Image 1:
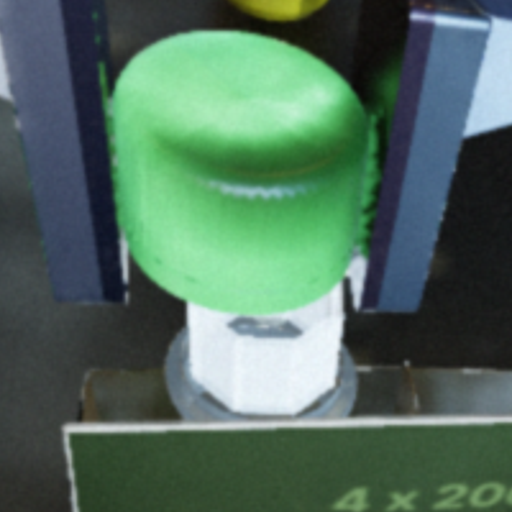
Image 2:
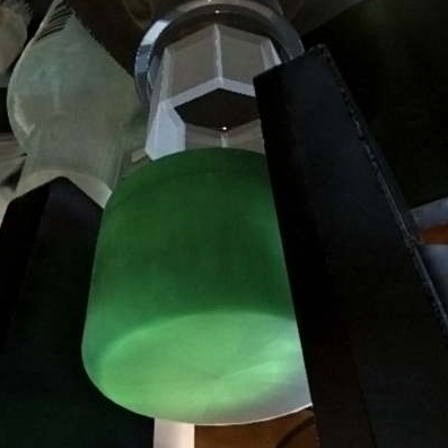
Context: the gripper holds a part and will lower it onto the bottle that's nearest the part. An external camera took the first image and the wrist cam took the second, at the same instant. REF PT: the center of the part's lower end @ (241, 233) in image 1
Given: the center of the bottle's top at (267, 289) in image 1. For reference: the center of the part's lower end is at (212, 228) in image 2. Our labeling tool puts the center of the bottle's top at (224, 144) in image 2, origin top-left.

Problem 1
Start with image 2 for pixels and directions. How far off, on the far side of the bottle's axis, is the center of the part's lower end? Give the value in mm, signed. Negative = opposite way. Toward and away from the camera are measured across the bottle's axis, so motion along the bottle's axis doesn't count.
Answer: +3.6
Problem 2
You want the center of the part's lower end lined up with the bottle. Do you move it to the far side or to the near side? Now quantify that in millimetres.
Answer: near side, 3.6 mm
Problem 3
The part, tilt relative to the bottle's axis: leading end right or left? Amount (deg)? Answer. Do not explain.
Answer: left, 1°
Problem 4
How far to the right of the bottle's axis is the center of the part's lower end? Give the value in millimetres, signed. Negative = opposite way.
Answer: -1.9
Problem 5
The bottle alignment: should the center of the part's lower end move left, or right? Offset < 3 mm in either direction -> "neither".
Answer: neither
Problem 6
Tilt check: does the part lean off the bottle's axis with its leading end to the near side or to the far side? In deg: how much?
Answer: near side, 1°
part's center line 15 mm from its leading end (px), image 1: (245, 117)
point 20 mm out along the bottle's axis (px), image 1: (274, 152)
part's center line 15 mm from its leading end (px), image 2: (219, 355)
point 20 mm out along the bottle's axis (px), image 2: (233, 278)
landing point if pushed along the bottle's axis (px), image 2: (210, 166)
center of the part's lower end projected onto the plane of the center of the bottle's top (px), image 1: (240, 301)
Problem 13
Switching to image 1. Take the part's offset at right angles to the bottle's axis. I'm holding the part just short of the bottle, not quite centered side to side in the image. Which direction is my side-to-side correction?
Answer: Rightward.
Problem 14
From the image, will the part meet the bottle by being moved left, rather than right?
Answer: No
